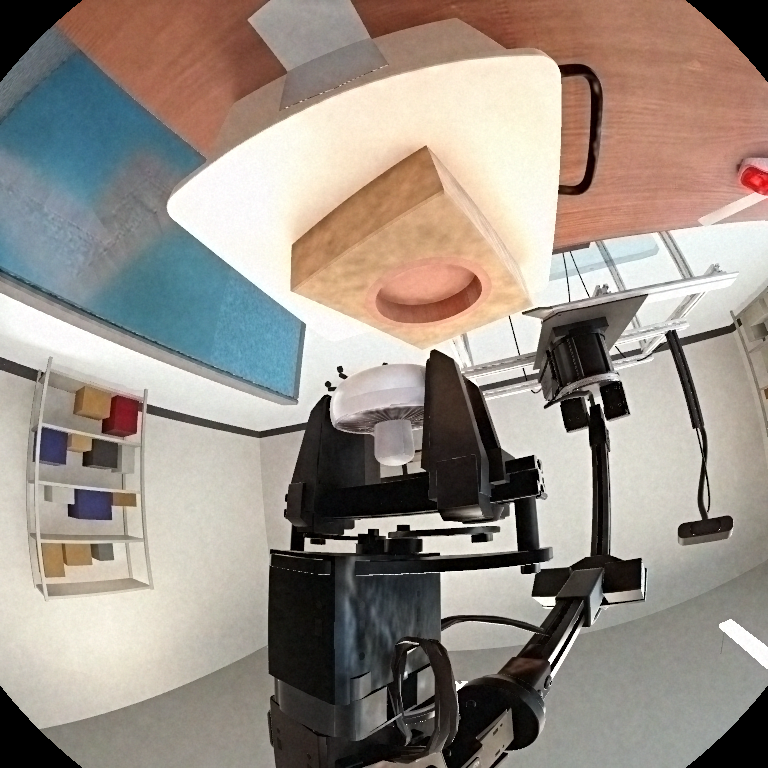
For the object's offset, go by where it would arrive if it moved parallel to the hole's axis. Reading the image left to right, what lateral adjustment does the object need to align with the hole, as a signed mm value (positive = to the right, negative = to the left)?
+21.7 mm
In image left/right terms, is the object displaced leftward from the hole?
Yes
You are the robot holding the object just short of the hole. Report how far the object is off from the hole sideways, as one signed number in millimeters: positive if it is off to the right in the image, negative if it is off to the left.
-21.7 mm
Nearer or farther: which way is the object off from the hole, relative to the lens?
Nearer
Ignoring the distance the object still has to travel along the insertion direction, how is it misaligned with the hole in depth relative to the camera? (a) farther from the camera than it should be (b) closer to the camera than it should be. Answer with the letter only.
b
